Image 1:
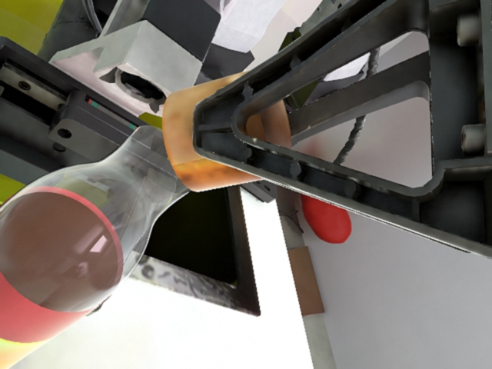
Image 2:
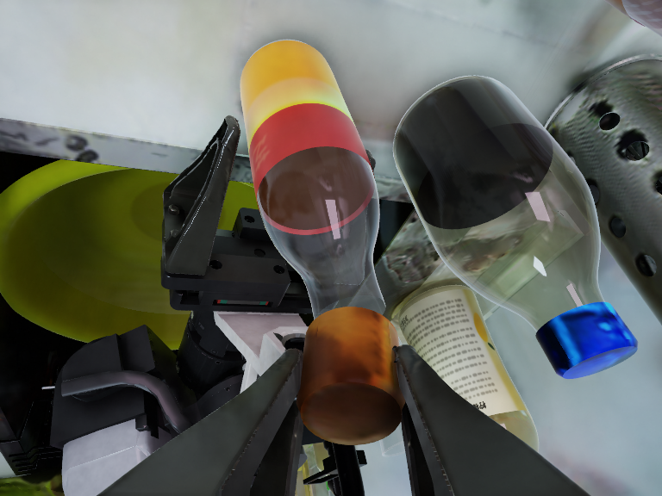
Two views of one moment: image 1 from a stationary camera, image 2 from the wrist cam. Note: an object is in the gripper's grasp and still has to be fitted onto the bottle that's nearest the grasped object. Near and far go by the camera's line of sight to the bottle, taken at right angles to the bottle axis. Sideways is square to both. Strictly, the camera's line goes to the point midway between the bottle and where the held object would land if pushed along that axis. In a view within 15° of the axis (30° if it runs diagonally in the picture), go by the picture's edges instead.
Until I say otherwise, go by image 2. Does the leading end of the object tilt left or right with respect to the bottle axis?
Right

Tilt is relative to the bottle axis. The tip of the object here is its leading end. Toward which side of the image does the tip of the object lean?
Right

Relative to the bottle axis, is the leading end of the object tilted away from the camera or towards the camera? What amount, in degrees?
Away, 22°

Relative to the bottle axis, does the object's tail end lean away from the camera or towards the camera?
Towards
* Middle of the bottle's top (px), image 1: (165, 158)
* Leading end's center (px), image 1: (190, 141)
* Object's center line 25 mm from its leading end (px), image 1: (264, 124)
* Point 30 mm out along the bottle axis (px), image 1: (231, 101)
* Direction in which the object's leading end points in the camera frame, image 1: [-0.92, 0.17, 0.35]
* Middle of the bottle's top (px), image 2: (350, 315)
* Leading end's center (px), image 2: (351, 342)
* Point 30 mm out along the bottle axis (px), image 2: (373, 398)
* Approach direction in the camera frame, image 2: [-0.21, -0.77, 0.60]
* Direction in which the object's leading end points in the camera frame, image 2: [0.05, -0.54, 0.84]
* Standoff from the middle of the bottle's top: 9.9 mm
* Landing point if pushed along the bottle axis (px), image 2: (344, 317)
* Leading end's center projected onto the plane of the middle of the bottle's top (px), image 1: (170, 158)

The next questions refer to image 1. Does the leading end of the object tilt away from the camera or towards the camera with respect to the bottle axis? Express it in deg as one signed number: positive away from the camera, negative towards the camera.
-1
